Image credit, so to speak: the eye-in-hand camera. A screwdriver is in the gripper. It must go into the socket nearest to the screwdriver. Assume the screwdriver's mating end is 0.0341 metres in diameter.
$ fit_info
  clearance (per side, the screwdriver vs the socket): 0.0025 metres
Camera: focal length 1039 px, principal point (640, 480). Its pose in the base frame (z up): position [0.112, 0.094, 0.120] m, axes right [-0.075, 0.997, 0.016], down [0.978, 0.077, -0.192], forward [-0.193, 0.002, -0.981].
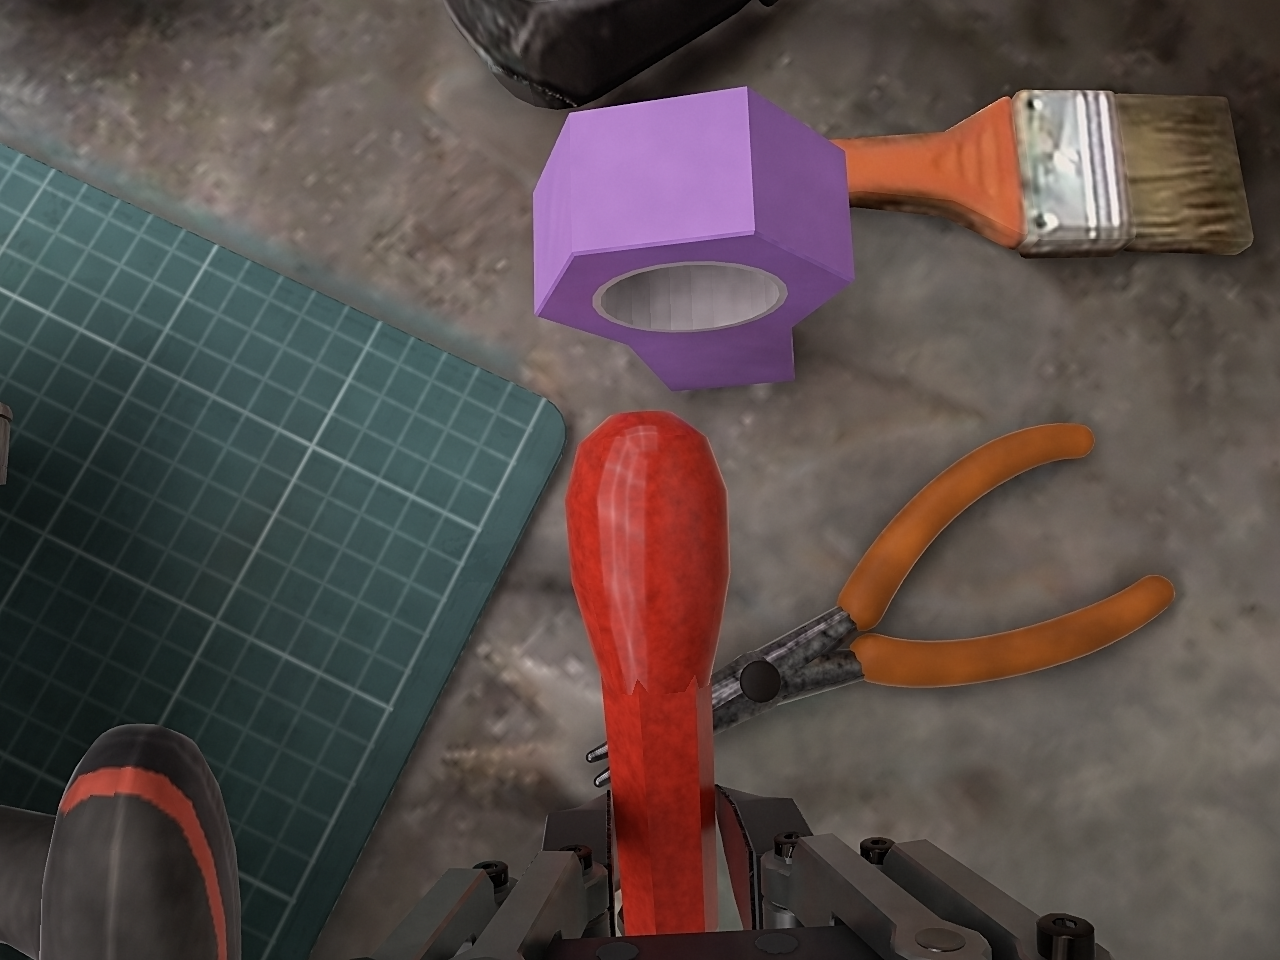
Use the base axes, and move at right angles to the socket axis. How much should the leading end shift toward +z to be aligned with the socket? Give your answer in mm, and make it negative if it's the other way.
+0.5
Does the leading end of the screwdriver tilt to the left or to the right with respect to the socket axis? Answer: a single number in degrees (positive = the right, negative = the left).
-1
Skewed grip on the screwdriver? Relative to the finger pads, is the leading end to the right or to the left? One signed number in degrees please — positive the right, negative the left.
-1
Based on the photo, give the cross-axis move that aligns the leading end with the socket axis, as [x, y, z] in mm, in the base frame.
[-1.2, 11.4, 0.5]
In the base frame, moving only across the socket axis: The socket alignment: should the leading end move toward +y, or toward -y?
+y
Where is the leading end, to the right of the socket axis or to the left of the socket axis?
left
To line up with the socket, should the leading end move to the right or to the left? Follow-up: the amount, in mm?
11.5 mm right
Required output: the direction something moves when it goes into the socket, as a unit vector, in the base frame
[-0.99, -0.11, 0.00]
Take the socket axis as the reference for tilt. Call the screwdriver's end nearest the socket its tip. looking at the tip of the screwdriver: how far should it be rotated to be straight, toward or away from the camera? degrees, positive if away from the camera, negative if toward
+8°
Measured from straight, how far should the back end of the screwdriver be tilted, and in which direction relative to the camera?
8°, toward the camera
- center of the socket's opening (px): (689, 300)
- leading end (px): (640, 415)
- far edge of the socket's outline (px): (688, 329)
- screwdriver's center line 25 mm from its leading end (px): (648, 531)
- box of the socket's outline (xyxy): [600, 264, 779, 329]
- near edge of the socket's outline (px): (690, 264)
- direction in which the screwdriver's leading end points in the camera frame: [-0.06, -1.00, 0.05]
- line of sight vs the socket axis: 69 deg
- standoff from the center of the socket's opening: 25.7 mm
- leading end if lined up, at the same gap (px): (694, 413)
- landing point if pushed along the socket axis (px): (637, 302)
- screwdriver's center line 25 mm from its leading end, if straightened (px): (644, 530)
